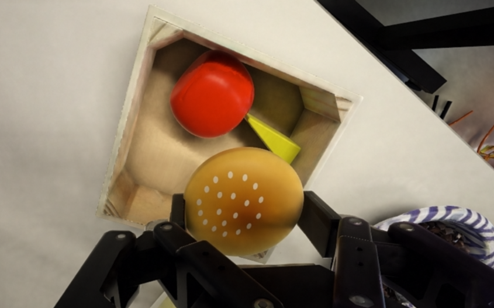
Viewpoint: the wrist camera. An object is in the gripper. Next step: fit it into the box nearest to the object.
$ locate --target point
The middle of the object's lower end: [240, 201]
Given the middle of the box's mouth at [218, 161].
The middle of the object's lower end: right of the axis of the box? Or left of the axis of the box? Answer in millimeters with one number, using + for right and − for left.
5
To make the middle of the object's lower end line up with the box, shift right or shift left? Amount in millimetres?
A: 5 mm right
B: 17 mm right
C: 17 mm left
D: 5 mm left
D
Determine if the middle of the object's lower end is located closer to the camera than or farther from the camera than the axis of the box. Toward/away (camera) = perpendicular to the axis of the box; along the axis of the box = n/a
farther
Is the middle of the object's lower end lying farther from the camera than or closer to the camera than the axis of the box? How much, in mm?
19 mm farther
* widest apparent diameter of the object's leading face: 116 px
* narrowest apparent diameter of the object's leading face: 99 px
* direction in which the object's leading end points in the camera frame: [-0.05, -0.45, 0.89]
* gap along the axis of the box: 24 mm
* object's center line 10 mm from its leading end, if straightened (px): [243, 209]
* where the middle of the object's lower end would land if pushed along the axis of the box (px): [234, 184]
